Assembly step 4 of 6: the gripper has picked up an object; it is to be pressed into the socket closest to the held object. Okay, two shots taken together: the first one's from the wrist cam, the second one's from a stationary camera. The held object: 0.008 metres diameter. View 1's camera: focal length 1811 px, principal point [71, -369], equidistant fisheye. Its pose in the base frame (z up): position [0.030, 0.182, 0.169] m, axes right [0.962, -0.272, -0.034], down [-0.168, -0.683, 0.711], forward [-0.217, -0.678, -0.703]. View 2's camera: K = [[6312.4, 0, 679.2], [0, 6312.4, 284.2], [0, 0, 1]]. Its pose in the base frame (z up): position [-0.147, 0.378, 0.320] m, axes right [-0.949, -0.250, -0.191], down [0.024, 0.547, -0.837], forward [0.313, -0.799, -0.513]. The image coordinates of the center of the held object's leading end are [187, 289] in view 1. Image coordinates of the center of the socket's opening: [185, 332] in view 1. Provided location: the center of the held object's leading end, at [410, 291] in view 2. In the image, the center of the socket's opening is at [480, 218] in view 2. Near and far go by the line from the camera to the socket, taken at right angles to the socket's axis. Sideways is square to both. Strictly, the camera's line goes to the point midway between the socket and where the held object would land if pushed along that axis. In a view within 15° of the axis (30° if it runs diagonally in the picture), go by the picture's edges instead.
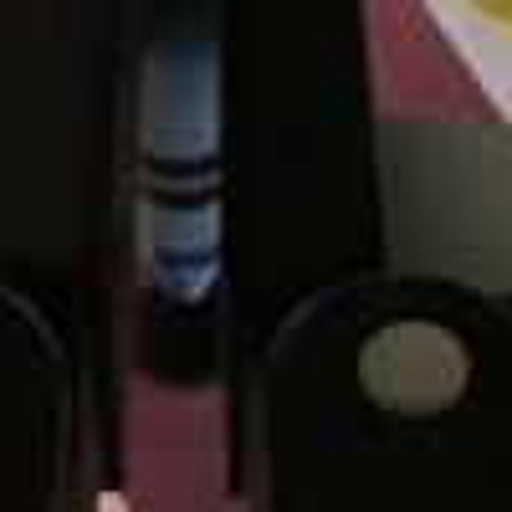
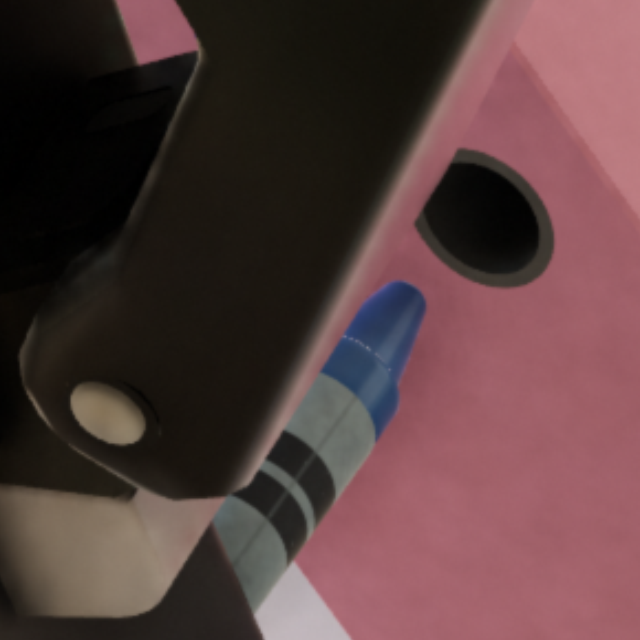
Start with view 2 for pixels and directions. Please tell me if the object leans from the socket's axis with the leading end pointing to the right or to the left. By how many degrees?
Left, 4 degrees

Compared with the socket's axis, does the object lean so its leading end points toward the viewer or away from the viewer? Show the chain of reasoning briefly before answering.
Leading end at [410, 291]
20 mm back along its center line: [269, 485]
If it were straight, that would be at [262, 461]
The difference has a component of 13.4 px away from the viewer
At about 10.53 px/mm, that's 13.4 / 10.53 = 1.3 mm
Its back end leans asin(1.3 / 20) = 4° that way, so its leading end points toward the viewer
=> Toward

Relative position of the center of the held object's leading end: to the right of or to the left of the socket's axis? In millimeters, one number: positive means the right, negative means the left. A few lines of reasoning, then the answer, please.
Leading end at [410, 291], socket at [480, 218]
Gap along the axis ≈ 9.4 mm
Pushed straight in, it lands at [477, 215]
Its miss has a component of 4.2 px to the left
Scale that way ≈ 14.94 px/mm
Offset = 4.2 / 14.94 = 0.3 mm
=> -0.3
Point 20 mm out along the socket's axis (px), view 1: [182, 231]
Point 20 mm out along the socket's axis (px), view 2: [336, 383]
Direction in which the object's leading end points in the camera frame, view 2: [0.42, -0.62, 0.67]
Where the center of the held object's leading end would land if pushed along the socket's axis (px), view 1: [188, 334]

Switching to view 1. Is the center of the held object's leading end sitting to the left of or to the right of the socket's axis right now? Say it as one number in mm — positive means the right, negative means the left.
0.2
